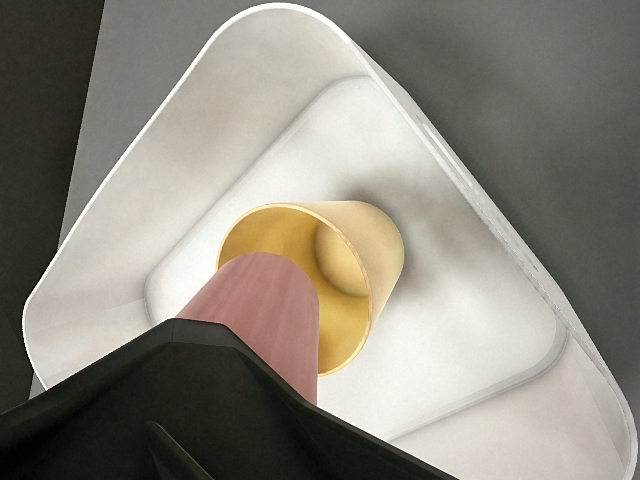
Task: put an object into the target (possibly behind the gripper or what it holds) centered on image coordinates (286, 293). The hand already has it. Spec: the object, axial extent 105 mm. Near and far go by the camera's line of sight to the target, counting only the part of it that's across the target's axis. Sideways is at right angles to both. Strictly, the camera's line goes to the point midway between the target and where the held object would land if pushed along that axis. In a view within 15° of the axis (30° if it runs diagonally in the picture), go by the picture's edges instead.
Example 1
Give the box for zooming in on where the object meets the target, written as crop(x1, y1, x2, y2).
crop(160, 130, 500, 470)
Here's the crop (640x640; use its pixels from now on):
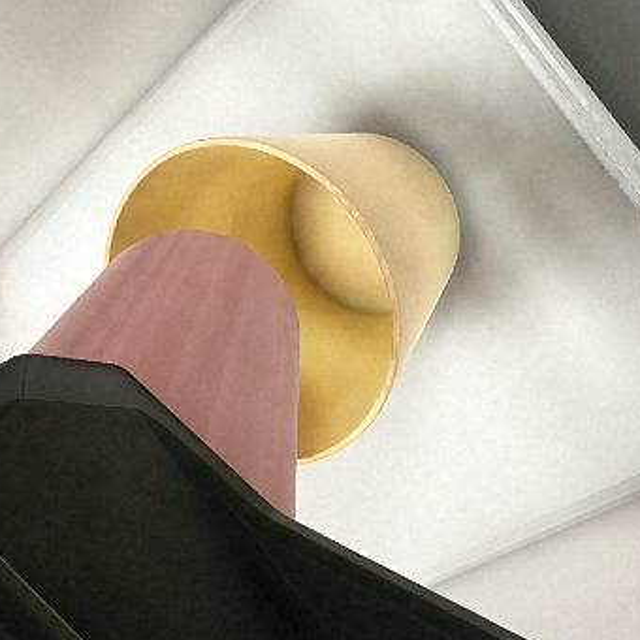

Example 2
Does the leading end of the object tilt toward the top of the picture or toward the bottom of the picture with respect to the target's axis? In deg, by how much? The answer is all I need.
up, 13°

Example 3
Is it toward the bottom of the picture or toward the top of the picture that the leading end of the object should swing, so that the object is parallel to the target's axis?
down

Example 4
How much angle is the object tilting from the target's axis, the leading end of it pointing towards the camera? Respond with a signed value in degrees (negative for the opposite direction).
-24

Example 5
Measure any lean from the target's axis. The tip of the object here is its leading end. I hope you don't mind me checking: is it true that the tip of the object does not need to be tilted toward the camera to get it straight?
No

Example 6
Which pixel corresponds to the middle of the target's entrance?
[237, 308]

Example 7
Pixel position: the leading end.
[192, 333]

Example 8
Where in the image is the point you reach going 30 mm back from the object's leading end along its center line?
[167, 395]

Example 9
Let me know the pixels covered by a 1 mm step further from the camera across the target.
3.6

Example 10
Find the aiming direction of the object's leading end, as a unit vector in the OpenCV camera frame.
[0.01, -0.19, 0.98]

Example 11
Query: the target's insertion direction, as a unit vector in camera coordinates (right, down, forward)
[0.46, -0.22, 0.86]

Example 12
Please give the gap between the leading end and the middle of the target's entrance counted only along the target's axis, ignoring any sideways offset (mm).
17.3 mm

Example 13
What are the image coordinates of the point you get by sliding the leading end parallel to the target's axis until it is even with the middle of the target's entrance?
[236, 306]
